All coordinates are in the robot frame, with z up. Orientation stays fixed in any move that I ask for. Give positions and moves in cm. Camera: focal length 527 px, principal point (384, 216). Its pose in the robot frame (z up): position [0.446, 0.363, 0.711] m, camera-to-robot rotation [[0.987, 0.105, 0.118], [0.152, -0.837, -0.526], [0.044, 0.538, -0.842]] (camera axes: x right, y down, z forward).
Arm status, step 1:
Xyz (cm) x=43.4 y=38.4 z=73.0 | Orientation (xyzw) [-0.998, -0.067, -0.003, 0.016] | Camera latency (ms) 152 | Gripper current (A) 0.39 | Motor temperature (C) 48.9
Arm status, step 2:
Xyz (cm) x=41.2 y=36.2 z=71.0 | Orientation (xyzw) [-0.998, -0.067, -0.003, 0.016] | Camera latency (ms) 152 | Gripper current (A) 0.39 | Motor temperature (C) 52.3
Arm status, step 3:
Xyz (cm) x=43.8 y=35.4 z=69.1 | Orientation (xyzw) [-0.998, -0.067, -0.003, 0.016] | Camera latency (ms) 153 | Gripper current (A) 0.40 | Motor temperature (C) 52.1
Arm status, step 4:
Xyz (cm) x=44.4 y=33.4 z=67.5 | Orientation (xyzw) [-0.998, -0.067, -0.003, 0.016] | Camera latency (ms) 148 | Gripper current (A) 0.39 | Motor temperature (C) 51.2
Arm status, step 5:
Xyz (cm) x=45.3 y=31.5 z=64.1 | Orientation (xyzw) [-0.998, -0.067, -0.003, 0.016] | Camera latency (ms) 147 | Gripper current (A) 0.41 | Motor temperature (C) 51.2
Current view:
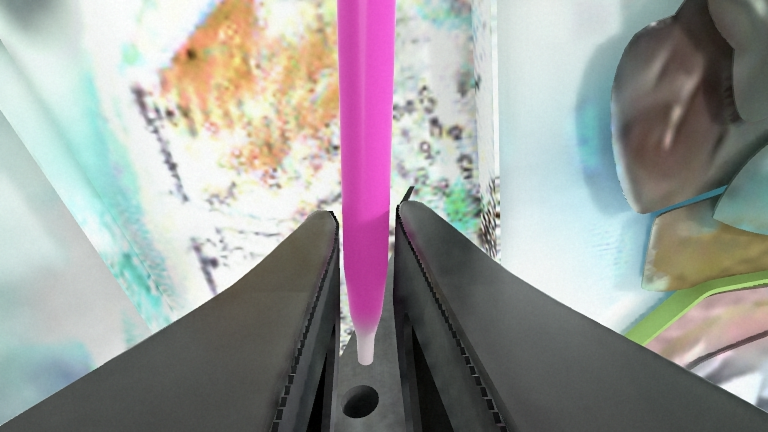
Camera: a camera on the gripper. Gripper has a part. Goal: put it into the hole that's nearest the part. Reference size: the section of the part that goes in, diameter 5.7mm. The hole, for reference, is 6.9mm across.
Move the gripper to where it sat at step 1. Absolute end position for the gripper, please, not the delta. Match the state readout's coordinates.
x=43.4 y=38.4 z=73.0
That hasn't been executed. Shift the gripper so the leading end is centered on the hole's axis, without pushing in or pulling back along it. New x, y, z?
x=45.1 y=31.4 z=64.8
